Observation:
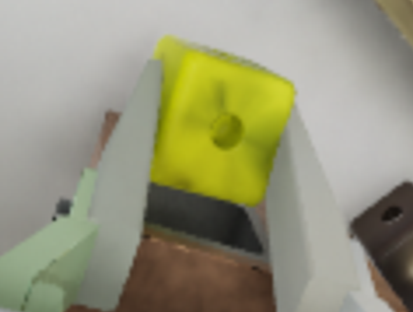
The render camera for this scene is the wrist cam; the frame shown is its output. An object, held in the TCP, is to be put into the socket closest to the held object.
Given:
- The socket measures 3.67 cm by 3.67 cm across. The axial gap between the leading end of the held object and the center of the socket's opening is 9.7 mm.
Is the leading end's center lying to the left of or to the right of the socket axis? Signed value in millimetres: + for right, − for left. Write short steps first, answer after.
Leading end at (187,175), socket at (194,211)
Gap along the axis ≈ 9.7 mm
Pushed straight in, it lands at (176,210)
Its miss has a component of 17.7 px left
Scale that way ≈ 3.52 px/mm
Offset = 17.7 / 3.52 = 5.0 mm
Answer: -5.0
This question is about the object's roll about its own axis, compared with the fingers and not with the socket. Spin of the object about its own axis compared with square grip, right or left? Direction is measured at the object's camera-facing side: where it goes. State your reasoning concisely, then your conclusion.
Across its leading end, its midline runs from (133,161) to (239,188)
Square in the fingers, that would run from (131,157) to (243,193)
So it's rolled about 12° right
Answer: right
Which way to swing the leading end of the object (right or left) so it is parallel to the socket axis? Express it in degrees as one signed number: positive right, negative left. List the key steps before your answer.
Leading end at (187,175)
30 mm back along its center line: (221,72)
If it were straight, that would be at (220,72)
The difference has a component of 1.1 px right
At about 3.42 px/mm, that's 1.1 / 3.42 = 0.3 mm
Its tail end leans asin(0.3 / 30) = 1° that way, so its leading end points left
Answer: 1
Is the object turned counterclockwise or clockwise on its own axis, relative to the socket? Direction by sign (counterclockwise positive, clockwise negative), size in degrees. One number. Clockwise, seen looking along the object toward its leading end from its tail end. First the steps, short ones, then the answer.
Across its leading end, its midline runs from (133,161) to (239,188)
Matched to the socket, that would run from (131,157) to (243,193)
So it's rolled about 12° counterclockwise
Answer: 12
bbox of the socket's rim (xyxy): [134, 173, 267, 257]
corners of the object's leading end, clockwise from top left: (121,143), (221,169), (261,212), (146,184)
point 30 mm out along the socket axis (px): (227,108)
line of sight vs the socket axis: 73°
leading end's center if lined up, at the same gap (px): (205,177)
